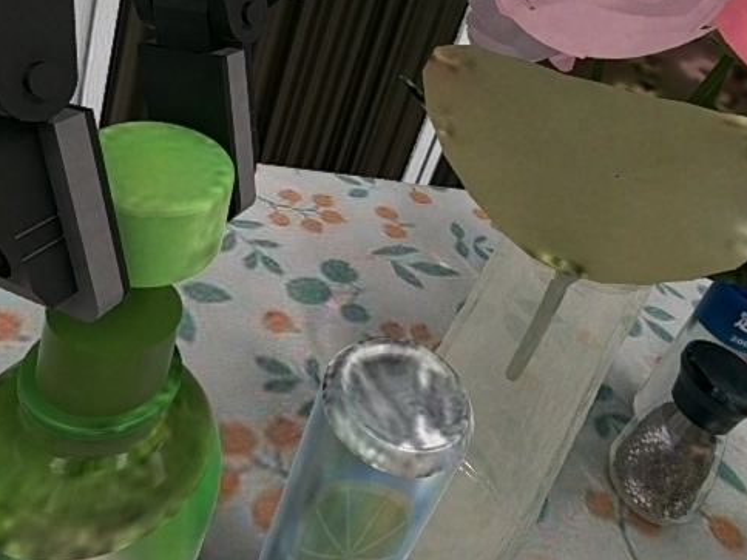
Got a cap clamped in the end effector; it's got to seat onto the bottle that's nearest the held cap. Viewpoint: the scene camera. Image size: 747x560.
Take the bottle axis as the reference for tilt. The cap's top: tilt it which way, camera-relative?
Away from the camera.
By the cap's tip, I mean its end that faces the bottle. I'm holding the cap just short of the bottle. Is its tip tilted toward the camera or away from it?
Away from the camera.
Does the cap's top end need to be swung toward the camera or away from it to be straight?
The top end needs to be swung away from the camera.
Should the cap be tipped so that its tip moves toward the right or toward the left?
Its tip should move toward the left.
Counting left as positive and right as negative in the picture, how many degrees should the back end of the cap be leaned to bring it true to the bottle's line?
-3°
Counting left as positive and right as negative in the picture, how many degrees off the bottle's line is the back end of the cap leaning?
3°
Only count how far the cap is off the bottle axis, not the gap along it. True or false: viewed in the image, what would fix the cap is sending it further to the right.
False
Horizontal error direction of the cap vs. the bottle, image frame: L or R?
R
